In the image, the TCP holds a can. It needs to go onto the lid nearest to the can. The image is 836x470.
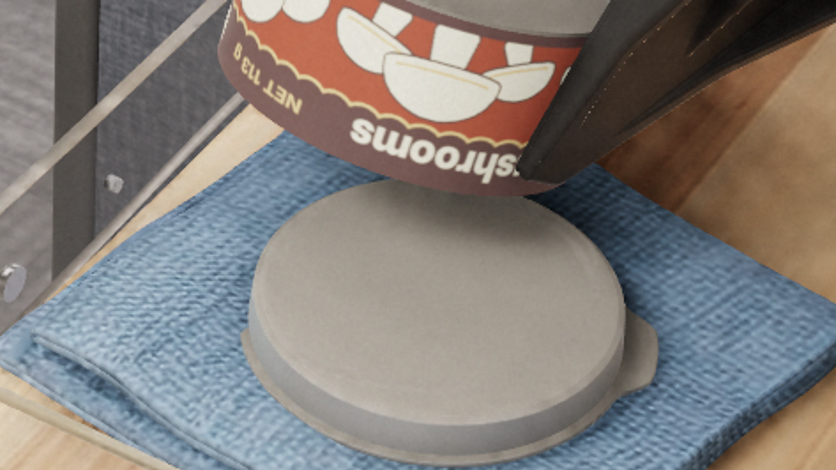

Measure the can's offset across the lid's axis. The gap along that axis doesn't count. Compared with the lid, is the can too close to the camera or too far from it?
Too far
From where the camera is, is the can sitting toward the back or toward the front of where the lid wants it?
back
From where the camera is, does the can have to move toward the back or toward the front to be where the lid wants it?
front
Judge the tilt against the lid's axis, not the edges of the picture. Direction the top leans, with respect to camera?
Away from the camera.
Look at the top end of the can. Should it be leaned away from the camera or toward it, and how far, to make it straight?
Toward the camera, 15 degrees
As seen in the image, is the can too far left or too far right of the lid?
Too far left
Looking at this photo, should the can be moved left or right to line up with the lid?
It should be moved right.
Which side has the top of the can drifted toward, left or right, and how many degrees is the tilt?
Right, 12°
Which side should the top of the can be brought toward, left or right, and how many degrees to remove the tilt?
Left, 12°
